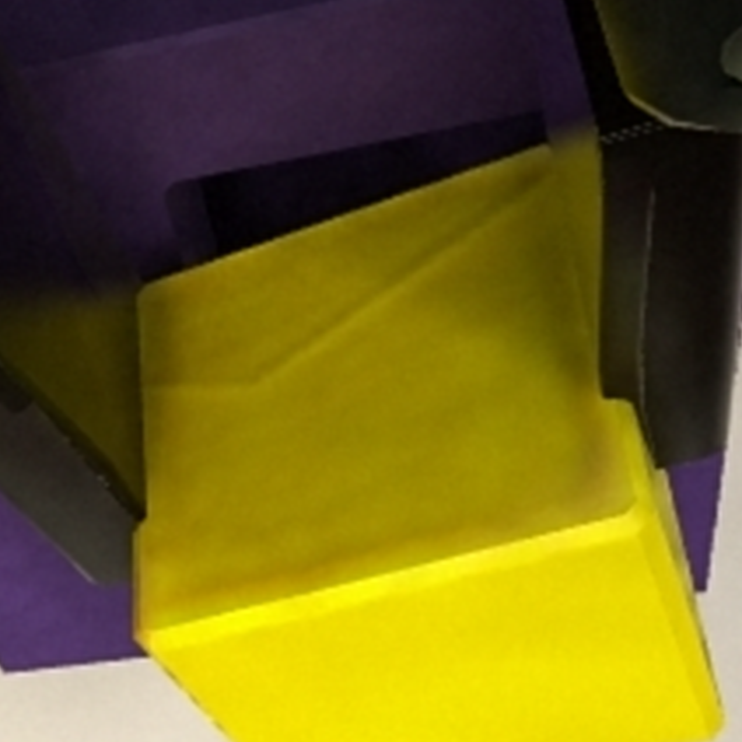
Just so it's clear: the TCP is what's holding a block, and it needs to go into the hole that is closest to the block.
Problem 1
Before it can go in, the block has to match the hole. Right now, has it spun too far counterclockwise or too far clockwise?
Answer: counterclockwise
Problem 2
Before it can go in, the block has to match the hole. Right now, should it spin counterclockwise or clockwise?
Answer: clockwise
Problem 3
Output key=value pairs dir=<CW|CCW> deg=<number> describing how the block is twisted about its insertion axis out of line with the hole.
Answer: dir=CCW deg=12.0
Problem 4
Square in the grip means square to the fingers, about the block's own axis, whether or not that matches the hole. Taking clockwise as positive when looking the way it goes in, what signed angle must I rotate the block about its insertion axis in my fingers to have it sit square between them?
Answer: 7.4°
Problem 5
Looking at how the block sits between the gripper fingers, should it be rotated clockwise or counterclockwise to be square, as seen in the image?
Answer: Clockwise
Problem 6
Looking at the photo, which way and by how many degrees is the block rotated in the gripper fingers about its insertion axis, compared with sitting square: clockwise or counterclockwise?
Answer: counterclockwise, 7.4°
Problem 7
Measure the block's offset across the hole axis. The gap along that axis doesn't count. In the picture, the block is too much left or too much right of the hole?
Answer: Too much left
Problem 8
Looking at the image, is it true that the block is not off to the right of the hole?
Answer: Yes
